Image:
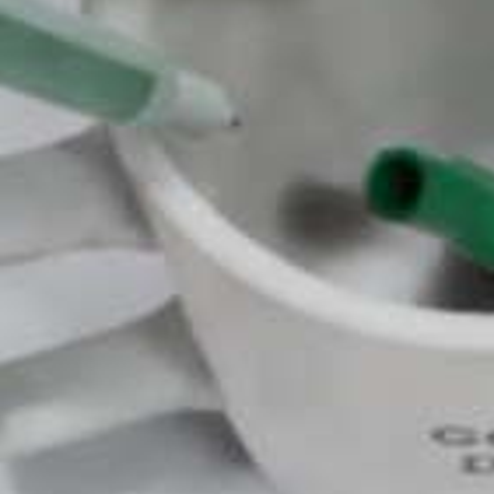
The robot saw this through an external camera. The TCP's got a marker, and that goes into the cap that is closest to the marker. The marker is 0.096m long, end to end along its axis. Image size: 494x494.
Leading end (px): [235, 123]

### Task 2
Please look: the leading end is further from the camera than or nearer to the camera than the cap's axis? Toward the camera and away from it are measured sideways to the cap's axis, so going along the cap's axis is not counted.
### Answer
Further

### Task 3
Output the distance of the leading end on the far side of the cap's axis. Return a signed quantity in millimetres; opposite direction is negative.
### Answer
6
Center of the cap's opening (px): [396, 183]
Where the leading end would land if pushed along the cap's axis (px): [358, 170]
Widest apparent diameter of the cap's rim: 54 px
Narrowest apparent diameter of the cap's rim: 49 px
